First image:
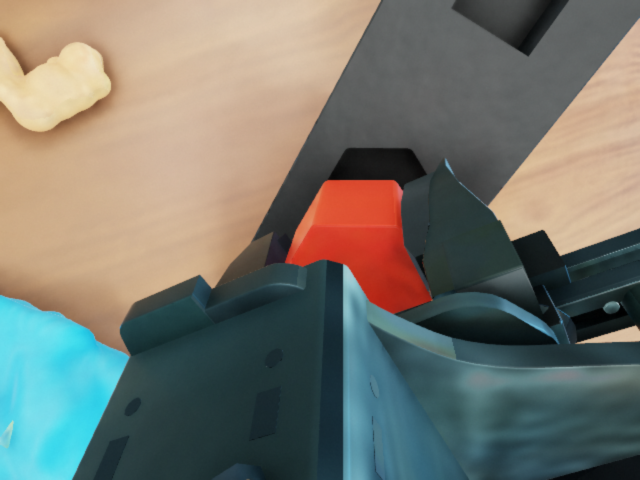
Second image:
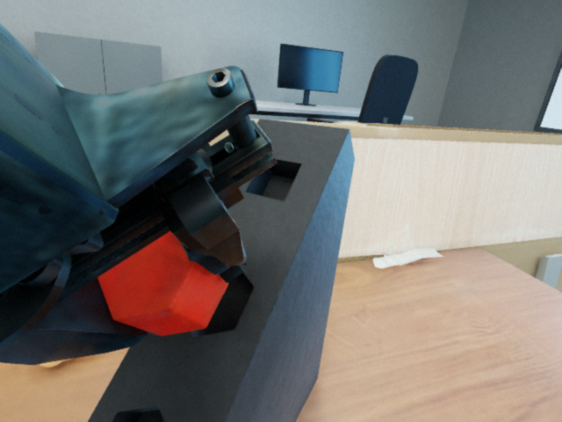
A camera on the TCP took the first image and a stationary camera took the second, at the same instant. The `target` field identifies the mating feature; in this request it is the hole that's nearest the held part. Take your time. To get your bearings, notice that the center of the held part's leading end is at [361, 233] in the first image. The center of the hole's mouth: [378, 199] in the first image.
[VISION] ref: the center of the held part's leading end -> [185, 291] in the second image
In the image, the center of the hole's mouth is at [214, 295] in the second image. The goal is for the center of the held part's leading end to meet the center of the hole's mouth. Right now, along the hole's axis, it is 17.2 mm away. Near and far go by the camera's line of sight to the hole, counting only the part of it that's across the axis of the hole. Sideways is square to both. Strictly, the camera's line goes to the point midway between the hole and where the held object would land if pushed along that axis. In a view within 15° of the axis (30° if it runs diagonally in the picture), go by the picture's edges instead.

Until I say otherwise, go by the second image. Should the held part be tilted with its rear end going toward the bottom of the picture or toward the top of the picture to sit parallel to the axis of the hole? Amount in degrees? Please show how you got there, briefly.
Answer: Leading end at [185, 291]
20 mm back along its center line: [157, 273]
If it were straight, that would be at [154, 273]
The difference has a component of 1.8 px toward the top of the picture
At about 3.21 px/mm, that's 1.8 / 3.21 = 0.6 mm
Its rear end leans asin(0.6 / 20) = 2° that way, so its leading end points toward the bottom of the picture
So: 2° down
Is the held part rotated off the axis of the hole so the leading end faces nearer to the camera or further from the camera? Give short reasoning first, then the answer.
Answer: If it were straight, the held part would be seen about 37° from end-on
It's seen about 33° from end-on
Its rear end leans 37 - 33 = 4° nearer to the camera, so its leading end points further from the camera
So: Further
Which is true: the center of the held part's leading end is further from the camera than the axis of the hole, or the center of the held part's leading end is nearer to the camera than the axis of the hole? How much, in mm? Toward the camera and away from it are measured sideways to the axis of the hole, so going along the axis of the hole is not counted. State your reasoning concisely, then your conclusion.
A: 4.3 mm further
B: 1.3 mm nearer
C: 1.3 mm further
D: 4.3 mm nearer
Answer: The second image: leading end at [185, 291], hole at [214, 295]
The first image: leading end at [361, 233], hole at [378, 199]
Let g be the gap along the axis, d the offset away from the second image's camera, and s the offset downward in the second image
s ≈ 4.2 mm
In the second image it looks 10.1 mm out along the axis: 0.53 g + 0.85 d - 0.02 s = 10.1
In the first image it looks 9.4 mm out along the axis: 0.38 g - 0.44 d + 0.82 s = 9.4
Solving: g = 17.2 mm, d = 1.3 mm
So: C
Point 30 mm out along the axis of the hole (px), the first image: [370, 246]
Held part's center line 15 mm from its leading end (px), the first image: [359, 261]
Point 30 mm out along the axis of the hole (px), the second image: [175, 271]
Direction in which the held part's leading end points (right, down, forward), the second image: [0.22, 0.50, 0.84]
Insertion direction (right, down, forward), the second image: [0.29, 0.49, 0.82]
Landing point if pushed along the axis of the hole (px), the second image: [207, 303]
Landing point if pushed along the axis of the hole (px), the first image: [367, 207]
